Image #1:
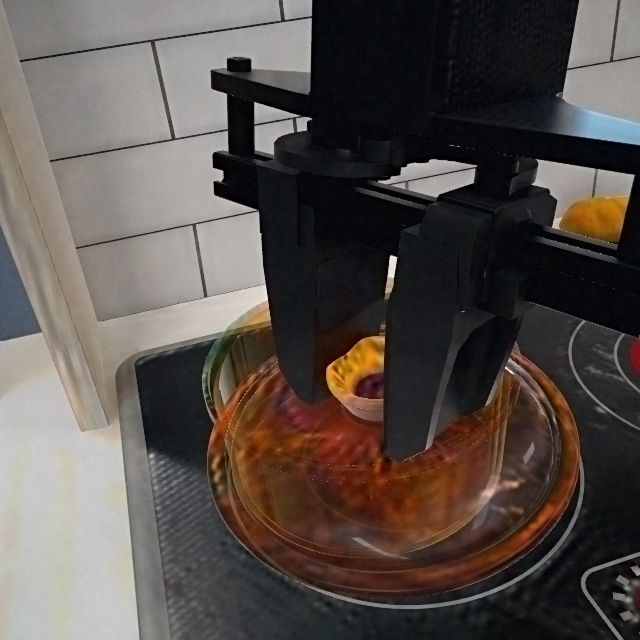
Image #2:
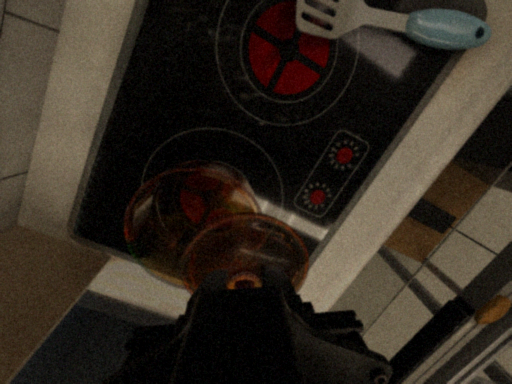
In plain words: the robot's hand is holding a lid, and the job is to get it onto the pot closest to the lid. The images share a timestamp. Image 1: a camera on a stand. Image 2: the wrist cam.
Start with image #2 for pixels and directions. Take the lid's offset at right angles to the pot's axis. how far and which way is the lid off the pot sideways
33.7 mm right

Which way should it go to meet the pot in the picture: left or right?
Left

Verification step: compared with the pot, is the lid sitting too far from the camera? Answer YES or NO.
YES

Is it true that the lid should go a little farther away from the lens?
No

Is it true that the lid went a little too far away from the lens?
Yes

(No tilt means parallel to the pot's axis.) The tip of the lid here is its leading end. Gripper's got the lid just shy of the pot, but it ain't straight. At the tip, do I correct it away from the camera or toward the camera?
Away

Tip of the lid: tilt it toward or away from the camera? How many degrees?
Away, 3.0°
